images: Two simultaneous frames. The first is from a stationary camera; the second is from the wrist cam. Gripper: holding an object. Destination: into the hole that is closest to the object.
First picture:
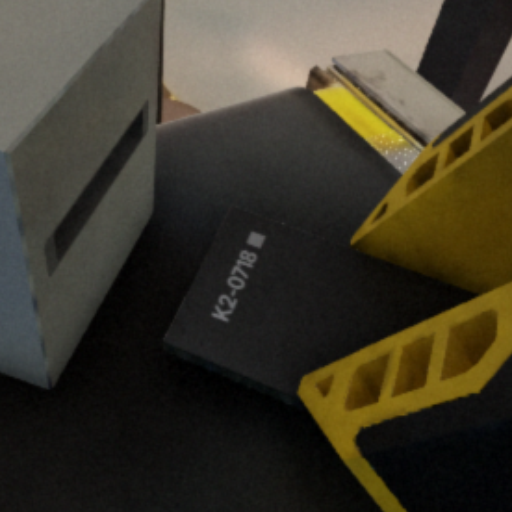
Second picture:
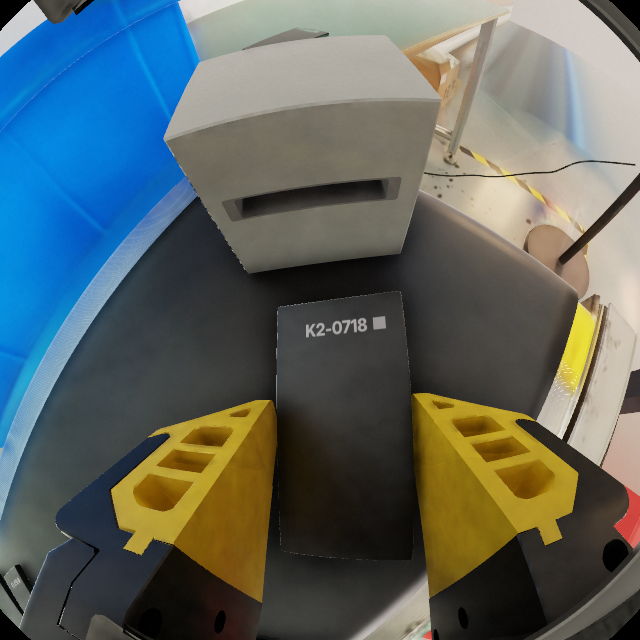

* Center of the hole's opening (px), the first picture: x=103, y=179
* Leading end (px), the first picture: x=198, y=273
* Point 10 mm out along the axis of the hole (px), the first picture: x=143, y=191
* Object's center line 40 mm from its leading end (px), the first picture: x=344, y=330
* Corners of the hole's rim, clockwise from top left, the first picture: x=142, y=108, x=142, y=137, x=57, y=263, x=53, y=233
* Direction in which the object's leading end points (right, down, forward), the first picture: [-0.91, -0.34, 0.22]
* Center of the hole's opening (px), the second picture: x=312, y=197
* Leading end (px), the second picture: x=338, y=301
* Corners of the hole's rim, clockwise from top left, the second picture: x=233, y=200, x=389, y=179, x=386, y=198, x=242, y=218
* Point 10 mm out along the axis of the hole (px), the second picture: x=315, y=221
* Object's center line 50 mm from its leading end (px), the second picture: x=343, y=448
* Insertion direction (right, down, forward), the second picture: [-0.11, -0.94, 0.32]
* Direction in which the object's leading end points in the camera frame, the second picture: [-0.02, -0.95, 0.31]
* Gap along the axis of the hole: 24.7 mm
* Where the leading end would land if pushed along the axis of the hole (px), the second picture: x=329, y=243
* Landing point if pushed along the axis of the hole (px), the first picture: x=113, y=246

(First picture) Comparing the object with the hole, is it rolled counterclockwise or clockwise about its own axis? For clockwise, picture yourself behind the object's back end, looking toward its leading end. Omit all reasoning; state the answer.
Counterclockwise

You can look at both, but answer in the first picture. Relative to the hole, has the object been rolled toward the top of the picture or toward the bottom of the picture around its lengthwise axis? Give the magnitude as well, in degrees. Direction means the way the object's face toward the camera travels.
Down, 13°

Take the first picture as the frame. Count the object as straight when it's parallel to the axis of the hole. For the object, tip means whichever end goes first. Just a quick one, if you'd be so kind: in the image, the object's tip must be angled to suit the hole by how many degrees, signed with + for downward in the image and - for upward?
+4°

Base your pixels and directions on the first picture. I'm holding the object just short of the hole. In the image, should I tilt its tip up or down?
Down

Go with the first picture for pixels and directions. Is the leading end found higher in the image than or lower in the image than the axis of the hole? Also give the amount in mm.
Lower, 15.5 mm

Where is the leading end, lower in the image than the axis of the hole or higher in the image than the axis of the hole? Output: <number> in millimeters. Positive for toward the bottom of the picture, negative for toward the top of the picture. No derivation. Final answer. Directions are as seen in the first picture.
+15.5

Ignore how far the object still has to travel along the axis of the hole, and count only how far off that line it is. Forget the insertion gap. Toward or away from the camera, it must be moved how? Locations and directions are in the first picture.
Toward the camera

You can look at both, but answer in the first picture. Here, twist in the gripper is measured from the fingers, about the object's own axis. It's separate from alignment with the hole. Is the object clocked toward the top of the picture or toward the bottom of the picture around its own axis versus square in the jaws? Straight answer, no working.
Down
